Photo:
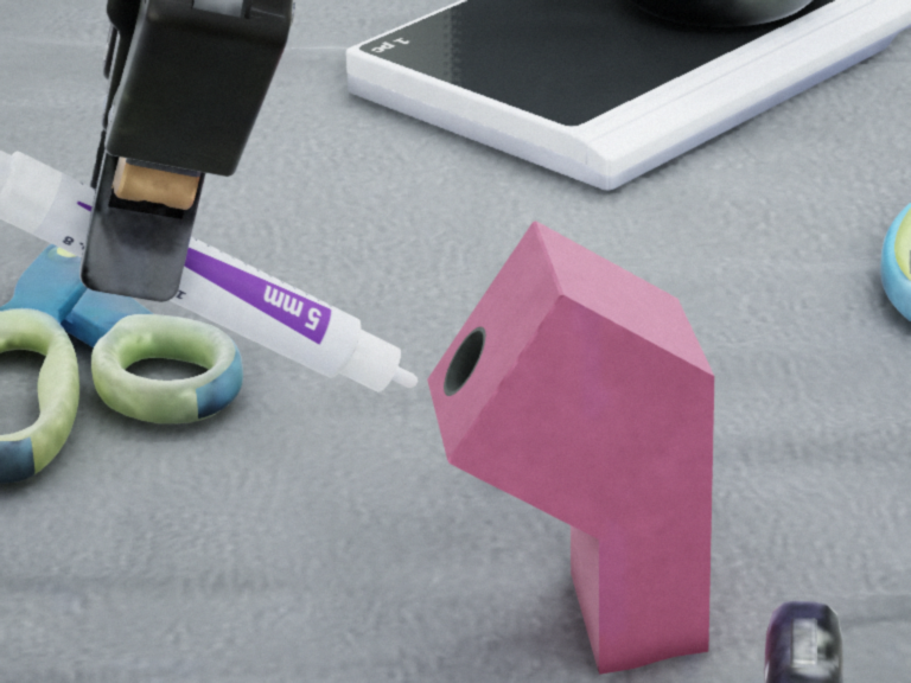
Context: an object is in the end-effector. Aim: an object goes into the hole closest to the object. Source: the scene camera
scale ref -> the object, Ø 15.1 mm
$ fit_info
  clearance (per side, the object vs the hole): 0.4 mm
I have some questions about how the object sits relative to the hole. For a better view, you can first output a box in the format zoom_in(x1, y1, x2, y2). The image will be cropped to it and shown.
zoom_in(230, 250, 540, 560)
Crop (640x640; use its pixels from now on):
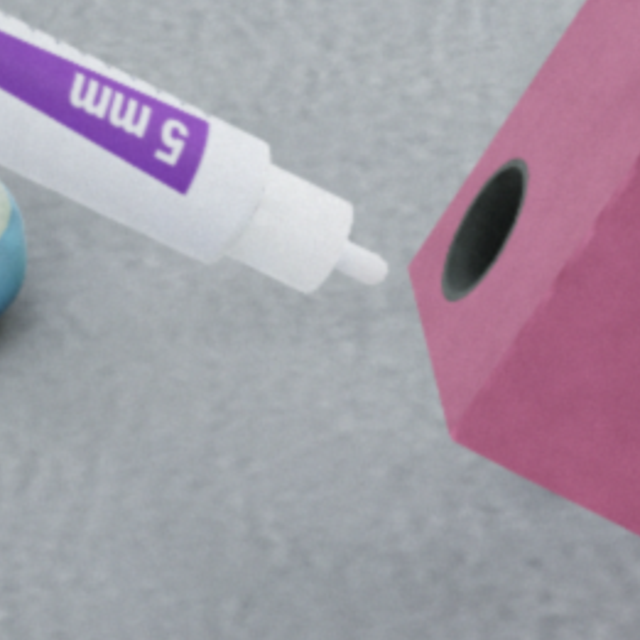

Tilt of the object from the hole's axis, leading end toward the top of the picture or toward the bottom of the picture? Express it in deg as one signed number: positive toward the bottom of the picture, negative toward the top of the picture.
-1

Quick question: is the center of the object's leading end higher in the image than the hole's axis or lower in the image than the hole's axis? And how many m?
lower, 0.0098 m

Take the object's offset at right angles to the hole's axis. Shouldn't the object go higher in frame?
Yes
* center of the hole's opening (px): (484, 229)
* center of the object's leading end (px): (385, 276)
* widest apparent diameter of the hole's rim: 141 px
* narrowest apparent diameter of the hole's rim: 45 px
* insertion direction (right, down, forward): [0.84, 0.44, 0.32]
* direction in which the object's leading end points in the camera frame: [0.84, 0.42, 0.33]
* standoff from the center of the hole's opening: 0.0080 m
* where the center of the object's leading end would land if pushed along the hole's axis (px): (445, 306)
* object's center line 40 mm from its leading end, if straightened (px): (79, 117)
